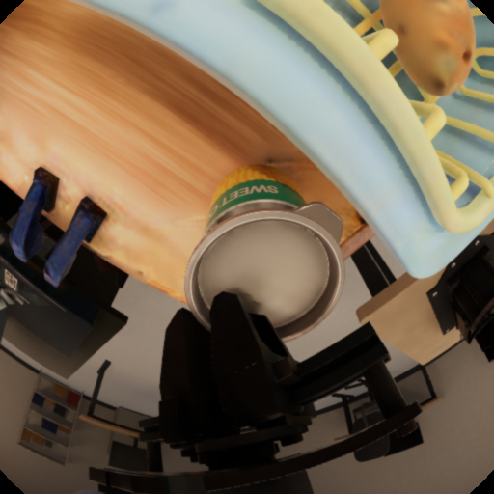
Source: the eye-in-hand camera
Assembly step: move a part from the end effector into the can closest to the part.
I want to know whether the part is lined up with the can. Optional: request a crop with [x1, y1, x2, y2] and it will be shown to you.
[170, 160, 380, 370]
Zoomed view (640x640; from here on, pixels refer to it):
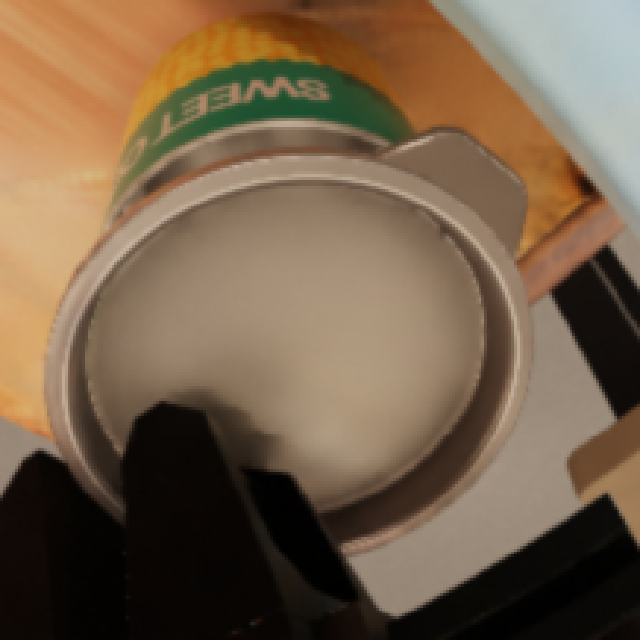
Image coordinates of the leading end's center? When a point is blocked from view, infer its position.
[289, 364]
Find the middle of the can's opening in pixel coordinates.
[284, 297]
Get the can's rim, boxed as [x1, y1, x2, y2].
[99, 128, 463, 418]
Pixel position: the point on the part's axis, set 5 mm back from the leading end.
[294, 386]
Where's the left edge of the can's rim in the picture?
[104, 317]
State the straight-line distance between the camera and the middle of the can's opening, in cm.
10.9 cm
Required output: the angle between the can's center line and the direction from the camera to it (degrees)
39°
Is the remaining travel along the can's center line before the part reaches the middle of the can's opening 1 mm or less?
No
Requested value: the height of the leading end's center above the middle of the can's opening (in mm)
18.5 mm
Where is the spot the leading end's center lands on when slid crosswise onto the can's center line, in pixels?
[294, 382]
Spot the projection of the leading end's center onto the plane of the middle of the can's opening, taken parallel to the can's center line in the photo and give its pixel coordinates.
[279, 279]
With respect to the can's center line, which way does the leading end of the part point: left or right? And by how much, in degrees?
Left, 4°
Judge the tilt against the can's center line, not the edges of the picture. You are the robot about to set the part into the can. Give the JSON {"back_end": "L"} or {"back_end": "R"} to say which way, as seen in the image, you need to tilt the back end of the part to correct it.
{"back_end": "L"}
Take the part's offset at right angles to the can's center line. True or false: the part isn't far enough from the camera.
True
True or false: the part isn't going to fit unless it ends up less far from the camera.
False
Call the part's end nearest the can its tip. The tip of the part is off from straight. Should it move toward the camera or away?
toward
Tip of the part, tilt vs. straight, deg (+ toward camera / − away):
-11°
